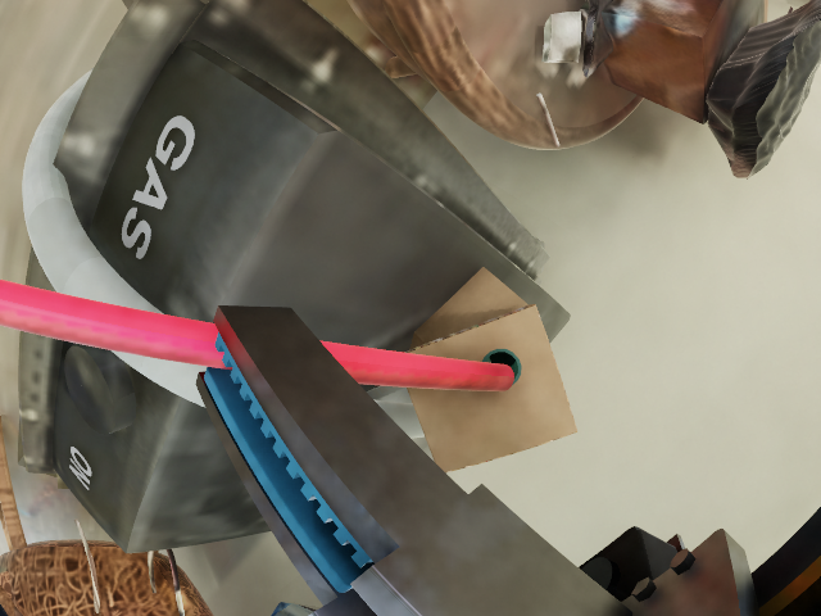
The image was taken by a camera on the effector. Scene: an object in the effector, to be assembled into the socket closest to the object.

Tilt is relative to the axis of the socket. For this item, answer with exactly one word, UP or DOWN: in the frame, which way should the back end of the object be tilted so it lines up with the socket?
DOWN
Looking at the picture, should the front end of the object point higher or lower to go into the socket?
higher
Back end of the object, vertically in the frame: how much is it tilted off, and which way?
11°, up
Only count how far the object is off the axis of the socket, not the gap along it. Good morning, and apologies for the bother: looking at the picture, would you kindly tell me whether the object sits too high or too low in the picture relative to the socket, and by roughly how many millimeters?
Too low, by 2.6 mm
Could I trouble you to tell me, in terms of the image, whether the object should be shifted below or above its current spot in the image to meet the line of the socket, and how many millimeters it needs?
Above, 2.6 mm
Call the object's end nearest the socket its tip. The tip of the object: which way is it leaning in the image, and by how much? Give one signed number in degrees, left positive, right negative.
-33°
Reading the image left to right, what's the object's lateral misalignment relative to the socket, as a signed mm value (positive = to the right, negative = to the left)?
+0.7 mm
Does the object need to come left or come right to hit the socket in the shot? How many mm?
Left, 0.7 mm
